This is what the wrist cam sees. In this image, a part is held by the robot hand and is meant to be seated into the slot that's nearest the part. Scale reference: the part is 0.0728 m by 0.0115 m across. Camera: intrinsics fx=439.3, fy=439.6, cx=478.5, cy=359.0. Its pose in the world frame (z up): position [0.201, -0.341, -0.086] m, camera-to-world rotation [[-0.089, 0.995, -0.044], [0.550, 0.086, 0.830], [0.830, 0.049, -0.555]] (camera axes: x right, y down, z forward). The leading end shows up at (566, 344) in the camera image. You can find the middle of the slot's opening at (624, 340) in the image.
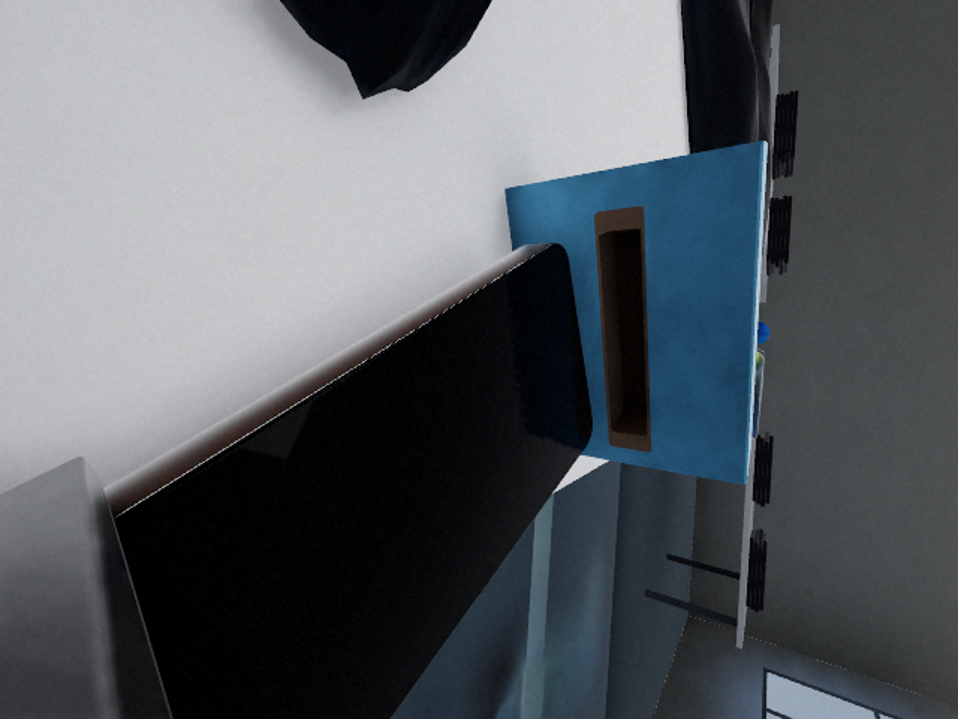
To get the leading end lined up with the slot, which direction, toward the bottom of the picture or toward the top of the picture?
Down

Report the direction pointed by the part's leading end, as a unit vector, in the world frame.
[-0.55, 0.83, 0.11]

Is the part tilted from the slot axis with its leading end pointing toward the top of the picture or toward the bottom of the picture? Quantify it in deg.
9° up

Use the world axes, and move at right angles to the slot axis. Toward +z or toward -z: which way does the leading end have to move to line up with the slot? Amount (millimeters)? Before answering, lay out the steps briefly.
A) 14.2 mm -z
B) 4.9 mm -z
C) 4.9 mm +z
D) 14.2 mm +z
Move to the right ≈ 14.7 mm, along [0.17, 0.08, 0.98]
Move toward the bottom of the picture ≈ 1.0 mm, along [0.89, 0.42, -0.19]
z: 14.7 × 0.98 + 1.0 × -0.19 = 14.2 mm
Answer: D

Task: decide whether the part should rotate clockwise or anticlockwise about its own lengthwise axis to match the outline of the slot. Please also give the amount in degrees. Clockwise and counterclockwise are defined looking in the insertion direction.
0°

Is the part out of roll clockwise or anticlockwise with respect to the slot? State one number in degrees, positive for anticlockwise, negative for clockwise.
0

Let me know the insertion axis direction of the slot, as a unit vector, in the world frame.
[-0.43, 0.90, 0.00]
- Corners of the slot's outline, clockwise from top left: (598, 232), (640, 228), (647, 436), (611, 431)
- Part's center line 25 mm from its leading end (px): (528, 382)
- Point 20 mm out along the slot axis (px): (606, 360)
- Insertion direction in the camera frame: [0.53, -0.35, 0.77]
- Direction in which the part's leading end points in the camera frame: [0.59, -0.47, 0.65]
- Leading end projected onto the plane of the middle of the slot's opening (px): (584, 329)
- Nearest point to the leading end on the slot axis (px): (609, 356)
